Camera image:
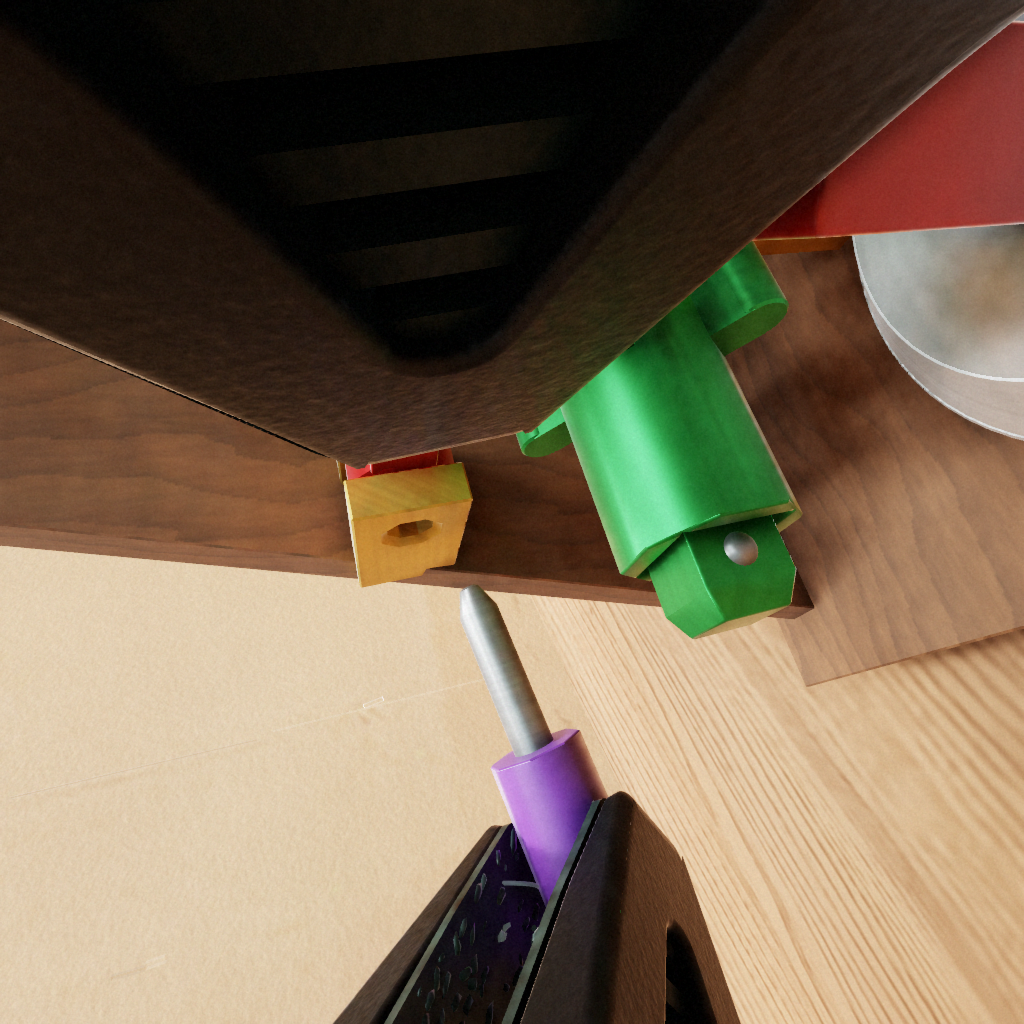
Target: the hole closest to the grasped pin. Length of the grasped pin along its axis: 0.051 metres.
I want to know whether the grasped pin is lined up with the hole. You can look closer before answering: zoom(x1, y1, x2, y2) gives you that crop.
zoom(260, 480, 630, 850)
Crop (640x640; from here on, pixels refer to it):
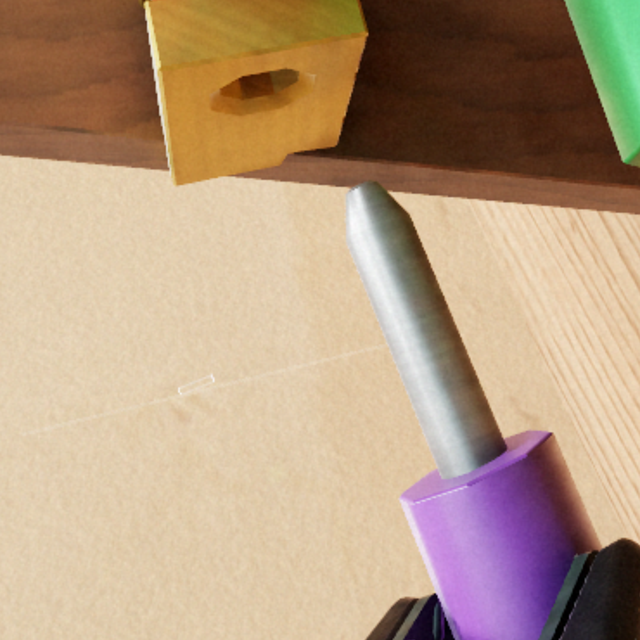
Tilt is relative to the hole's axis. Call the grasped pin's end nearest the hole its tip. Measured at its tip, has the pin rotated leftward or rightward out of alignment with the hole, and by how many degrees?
Leftward, 8°
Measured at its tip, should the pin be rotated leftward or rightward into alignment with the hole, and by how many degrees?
Rightward, 8°
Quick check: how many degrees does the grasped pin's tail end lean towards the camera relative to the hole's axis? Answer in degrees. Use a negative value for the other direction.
-10
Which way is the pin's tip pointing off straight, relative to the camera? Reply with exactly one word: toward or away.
toward
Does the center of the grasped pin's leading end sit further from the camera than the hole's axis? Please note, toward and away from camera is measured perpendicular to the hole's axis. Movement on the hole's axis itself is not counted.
yes
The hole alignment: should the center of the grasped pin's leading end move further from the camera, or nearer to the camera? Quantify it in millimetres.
nearer, 9 mm
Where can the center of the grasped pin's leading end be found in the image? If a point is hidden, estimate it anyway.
[360, 185]
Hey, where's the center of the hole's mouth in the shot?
[262, 92]
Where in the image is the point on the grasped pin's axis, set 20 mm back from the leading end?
[450, 405]
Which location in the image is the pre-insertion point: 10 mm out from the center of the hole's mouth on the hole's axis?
[289, 208]
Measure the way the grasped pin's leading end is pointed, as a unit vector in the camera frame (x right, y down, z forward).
[-0.39, -0.90, 0.18]
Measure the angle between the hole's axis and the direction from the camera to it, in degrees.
68°
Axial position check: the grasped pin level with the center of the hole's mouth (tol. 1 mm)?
no
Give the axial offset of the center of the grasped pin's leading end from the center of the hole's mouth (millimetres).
7 mm
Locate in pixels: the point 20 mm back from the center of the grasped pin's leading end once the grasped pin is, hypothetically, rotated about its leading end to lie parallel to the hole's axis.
[420, 417]
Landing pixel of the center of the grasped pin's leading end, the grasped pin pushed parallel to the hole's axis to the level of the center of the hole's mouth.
[341, 112]
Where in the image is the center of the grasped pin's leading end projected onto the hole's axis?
[281, 172]
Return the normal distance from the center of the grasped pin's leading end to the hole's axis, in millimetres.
11 mm
